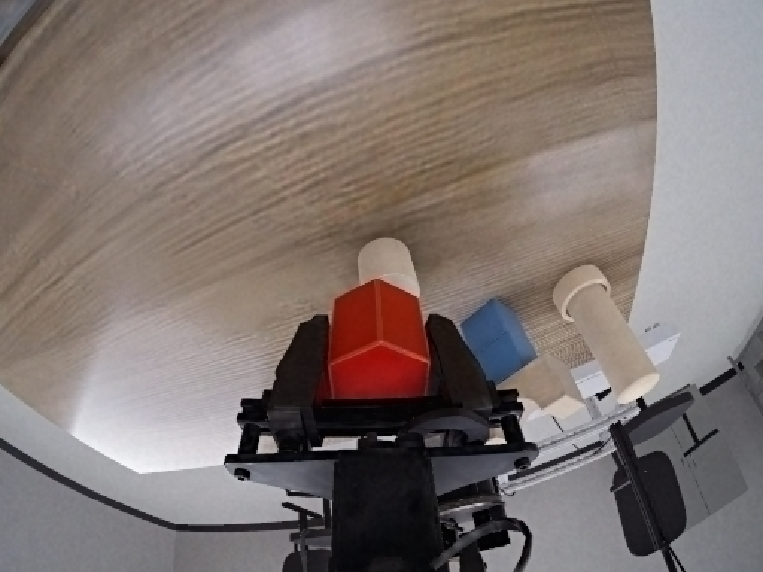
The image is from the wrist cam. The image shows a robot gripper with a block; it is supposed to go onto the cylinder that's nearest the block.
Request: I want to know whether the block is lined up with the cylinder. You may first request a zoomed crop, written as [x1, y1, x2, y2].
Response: [270, 220, 470, 420]
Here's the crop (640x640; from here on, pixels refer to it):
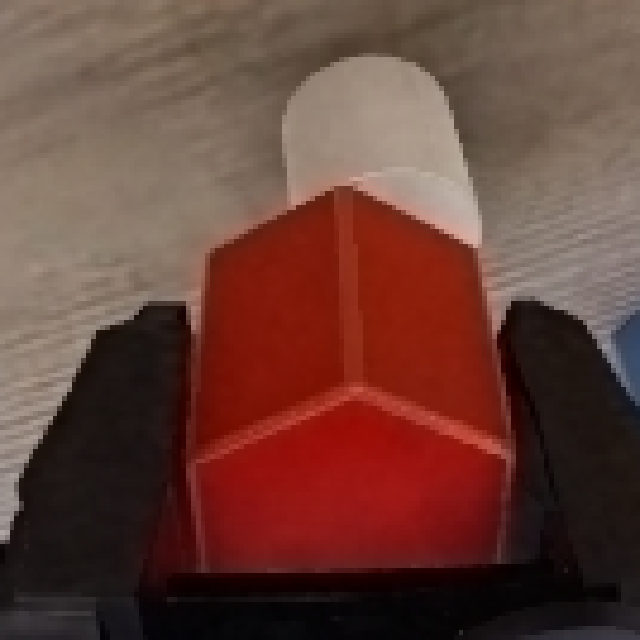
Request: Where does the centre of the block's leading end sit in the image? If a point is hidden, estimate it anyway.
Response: [342, 307]
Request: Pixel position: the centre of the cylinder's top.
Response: [390, 244]
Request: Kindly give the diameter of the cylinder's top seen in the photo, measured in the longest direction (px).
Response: 189
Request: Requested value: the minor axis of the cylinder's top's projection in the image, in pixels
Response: 134
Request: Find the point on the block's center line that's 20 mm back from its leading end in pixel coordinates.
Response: [347, 405]
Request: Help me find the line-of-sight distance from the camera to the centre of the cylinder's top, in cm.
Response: 17.7 cm
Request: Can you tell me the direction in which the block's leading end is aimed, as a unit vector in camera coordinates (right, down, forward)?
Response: [-0.04, -0.58, 0.81]
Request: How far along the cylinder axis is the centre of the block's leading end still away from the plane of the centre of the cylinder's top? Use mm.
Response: 10.5 mm
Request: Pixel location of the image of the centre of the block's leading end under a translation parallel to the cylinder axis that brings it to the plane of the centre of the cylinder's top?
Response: [335, 257]
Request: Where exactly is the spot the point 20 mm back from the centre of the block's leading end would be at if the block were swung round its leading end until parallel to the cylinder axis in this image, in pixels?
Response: [359, 417]
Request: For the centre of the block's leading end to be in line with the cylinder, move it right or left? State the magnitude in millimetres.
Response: 8.5 mm right
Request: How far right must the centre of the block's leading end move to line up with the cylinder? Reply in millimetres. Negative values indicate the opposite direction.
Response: 8.5
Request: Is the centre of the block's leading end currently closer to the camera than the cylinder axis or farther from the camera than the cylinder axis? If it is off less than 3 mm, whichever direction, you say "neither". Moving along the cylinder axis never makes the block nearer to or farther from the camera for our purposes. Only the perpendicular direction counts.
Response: neither
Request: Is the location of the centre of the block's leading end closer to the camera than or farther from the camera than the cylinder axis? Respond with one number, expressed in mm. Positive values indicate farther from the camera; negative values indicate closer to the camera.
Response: 0.7
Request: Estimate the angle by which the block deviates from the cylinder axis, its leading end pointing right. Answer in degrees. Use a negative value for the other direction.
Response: 3
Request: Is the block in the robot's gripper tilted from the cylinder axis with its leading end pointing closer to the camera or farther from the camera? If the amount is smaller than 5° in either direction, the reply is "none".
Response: farther
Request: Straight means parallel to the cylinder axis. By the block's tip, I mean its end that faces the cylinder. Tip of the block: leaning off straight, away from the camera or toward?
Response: Away
